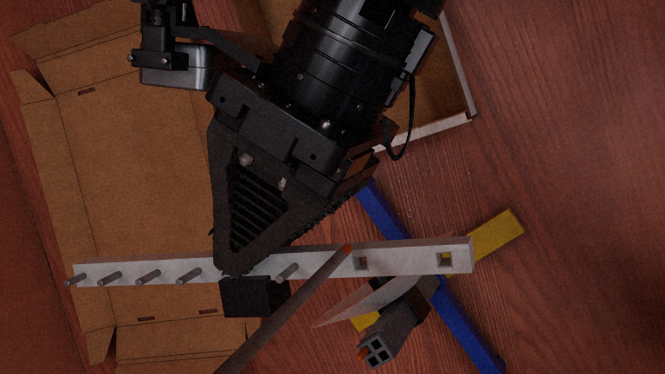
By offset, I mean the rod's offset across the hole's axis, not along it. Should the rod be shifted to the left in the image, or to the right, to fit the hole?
It should be shifted to the right.
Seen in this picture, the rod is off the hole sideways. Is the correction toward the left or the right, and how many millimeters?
Toward the right, 5.1 mm
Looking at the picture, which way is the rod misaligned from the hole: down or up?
Up
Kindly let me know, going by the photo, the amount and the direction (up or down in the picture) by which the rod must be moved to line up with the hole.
Down, 8.2 mm
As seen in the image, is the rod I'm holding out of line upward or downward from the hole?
upward
